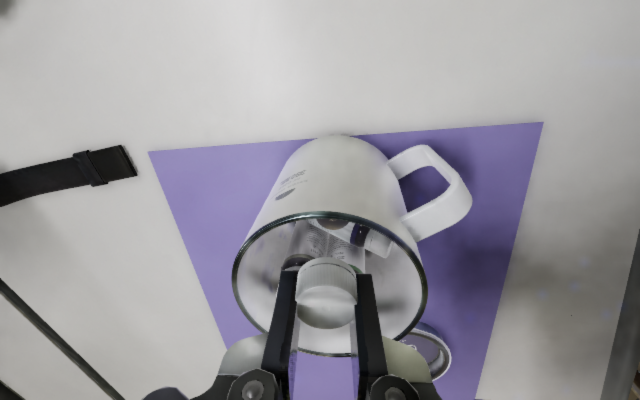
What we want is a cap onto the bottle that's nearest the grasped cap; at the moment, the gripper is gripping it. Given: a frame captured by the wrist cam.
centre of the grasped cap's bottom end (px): [326, 279]
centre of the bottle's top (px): [332, 215]
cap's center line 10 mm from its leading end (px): [326, 300]
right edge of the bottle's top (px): [350, 217]
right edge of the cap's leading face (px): [356, 281]
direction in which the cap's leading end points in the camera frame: [0.03, -0.50, 0.87]
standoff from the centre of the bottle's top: 33 mm
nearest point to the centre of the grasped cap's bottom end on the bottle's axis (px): [326, 264]
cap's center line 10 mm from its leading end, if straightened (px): [324, 300]
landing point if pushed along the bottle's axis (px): [332, 228]

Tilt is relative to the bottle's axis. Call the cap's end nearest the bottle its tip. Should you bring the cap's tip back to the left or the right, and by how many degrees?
The right, 4°

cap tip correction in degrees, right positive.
4

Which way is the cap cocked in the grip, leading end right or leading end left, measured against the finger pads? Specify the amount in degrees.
0°

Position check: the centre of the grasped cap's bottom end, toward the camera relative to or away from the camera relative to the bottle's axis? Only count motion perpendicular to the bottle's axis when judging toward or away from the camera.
away

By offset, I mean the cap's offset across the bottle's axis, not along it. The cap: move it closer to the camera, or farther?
Closer
